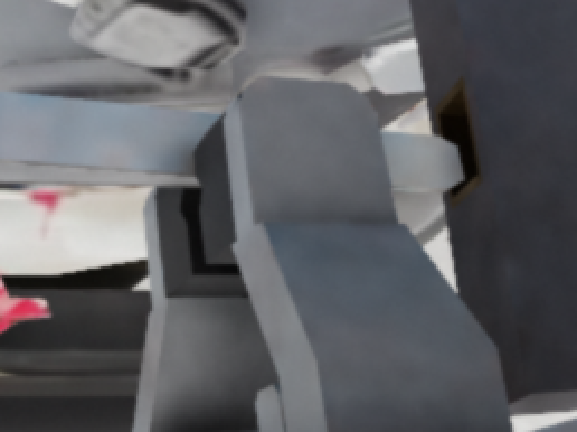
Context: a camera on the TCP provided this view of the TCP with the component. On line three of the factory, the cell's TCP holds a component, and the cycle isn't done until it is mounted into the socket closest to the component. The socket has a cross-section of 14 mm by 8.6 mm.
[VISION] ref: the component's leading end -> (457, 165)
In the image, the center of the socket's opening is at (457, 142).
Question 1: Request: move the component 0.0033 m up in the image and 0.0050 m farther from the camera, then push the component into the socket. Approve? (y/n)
No. Swing the component's rear end 10° farther from the camera, pivoting on its leading end. Then make that move, and slide it straight in.
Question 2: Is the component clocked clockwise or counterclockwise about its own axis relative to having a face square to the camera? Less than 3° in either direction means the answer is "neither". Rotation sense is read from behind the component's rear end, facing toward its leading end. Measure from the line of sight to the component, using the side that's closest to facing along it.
Counterclockwise
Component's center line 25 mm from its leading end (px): (302, 155)
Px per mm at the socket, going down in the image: 6.8
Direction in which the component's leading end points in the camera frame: [0.88, 0.05, 0.47]
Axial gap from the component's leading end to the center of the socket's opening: 0.0023 m
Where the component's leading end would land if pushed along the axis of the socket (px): (472, 166)
